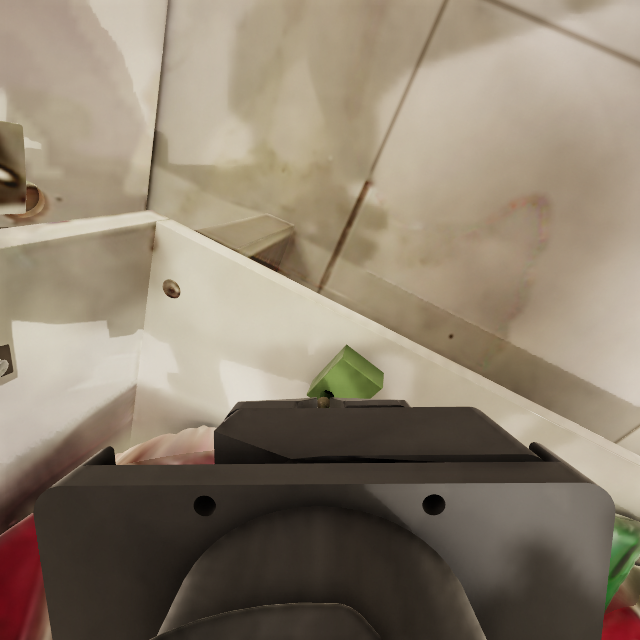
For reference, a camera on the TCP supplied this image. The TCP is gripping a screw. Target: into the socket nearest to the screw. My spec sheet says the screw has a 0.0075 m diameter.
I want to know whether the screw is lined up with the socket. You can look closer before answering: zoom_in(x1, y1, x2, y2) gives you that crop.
zoom_in(270, 350, 370, 450)
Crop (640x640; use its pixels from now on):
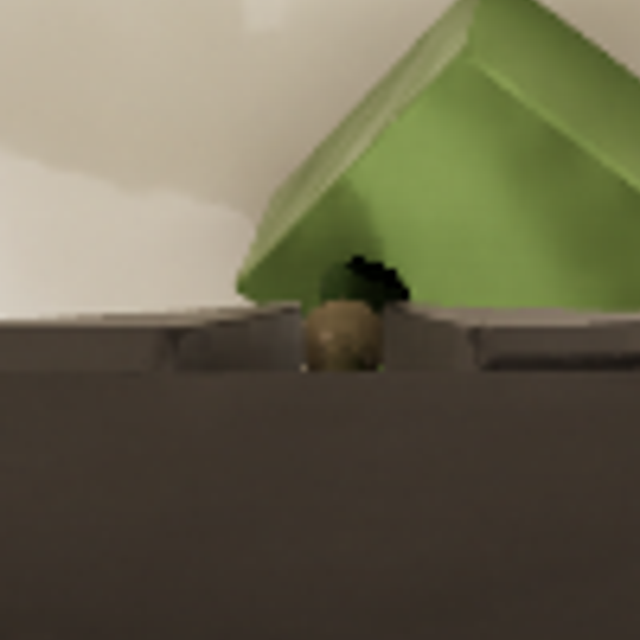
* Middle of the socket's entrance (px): (364, 297)
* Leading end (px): (343, 340)
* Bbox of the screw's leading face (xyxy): [298, 298, 388, 381]
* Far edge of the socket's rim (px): (353, 333)
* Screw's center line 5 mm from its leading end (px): (343, 367)
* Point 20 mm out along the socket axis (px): (310, 462)
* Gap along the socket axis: 6.0 mm
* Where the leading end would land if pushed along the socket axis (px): (358, 295)

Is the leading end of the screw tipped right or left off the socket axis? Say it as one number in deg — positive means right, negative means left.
-8

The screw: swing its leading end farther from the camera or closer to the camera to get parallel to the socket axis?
Closer

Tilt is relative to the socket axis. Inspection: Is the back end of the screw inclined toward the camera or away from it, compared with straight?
The back end is inclined 18° toward the camera.
